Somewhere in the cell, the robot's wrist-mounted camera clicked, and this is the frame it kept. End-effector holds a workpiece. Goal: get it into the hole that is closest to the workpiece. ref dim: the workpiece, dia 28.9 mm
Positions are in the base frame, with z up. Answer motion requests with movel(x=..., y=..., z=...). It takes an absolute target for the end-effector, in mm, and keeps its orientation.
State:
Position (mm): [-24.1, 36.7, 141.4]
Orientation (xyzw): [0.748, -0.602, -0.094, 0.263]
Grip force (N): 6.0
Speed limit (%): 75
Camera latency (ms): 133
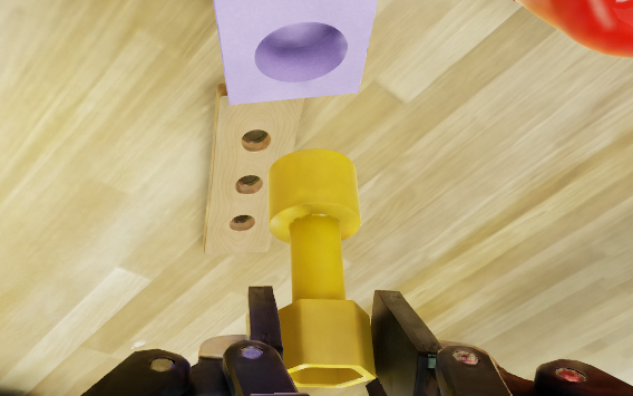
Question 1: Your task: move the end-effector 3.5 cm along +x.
movel(x=10.9, y=36.7, z=141.4)
